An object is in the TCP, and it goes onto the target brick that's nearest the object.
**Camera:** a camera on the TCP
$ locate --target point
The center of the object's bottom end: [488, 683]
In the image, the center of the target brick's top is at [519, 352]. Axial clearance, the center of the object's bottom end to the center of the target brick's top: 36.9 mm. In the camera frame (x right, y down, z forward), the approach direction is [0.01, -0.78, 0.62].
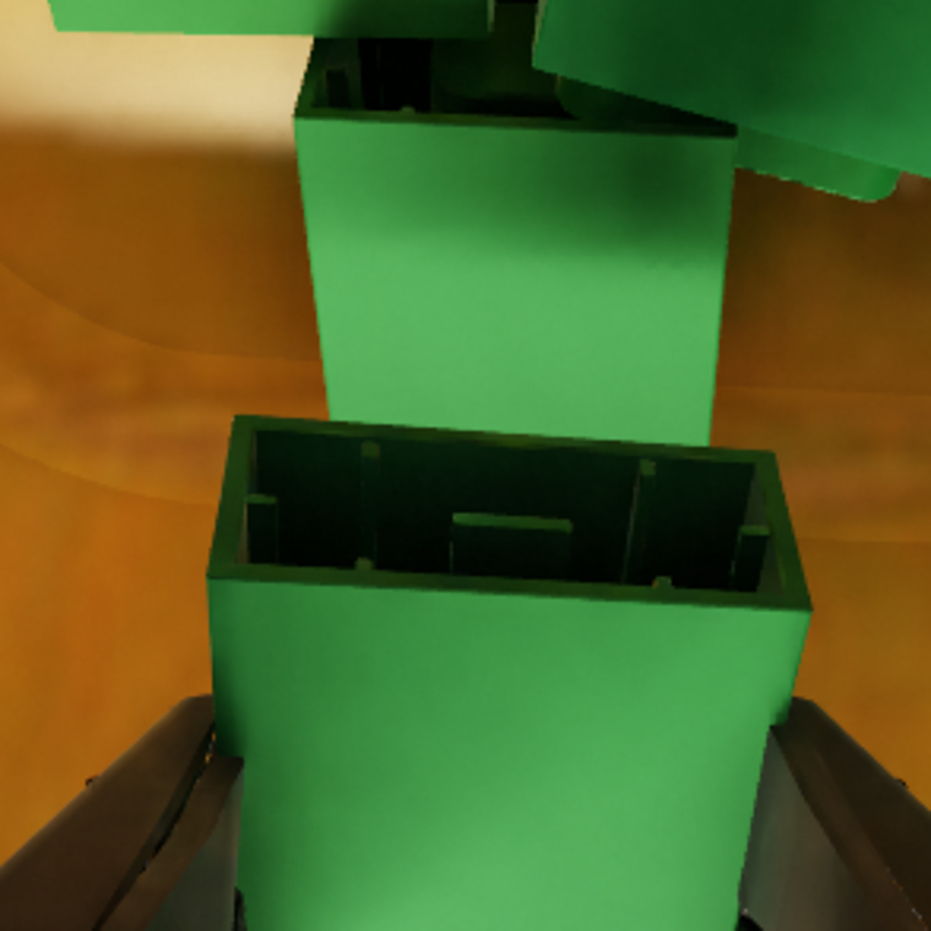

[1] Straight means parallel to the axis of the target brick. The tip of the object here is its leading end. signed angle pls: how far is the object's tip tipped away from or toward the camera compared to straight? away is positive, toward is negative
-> +8°

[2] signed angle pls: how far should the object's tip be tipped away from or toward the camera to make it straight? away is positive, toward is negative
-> -8°

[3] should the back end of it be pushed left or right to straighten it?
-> left

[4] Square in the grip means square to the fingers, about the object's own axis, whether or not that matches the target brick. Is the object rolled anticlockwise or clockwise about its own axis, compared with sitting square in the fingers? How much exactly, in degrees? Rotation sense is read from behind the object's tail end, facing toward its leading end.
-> 2° clockwise

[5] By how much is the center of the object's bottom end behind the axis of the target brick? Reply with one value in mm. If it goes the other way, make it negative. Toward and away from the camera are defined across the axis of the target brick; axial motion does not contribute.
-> -0.7

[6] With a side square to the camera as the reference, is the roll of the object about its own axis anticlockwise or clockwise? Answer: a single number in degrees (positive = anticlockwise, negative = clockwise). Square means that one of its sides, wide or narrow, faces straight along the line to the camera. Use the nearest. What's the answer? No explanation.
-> -5

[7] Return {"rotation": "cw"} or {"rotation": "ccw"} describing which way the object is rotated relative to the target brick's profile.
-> {"rotation": "cw"}

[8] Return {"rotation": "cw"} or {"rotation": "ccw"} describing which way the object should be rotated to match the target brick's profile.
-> {"rotation": "ccw"}
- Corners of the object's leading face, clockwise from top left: [232, 411], [775, 448], [683, 890], [252, 877]
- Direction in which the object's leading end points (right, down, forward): [-0.08, -0.70, 0.71]
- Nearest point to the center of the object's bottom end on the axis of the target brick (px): [487, 690]
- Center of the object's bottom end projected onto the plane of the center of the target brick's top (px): [520, 345]
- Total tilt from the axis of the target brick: 9°
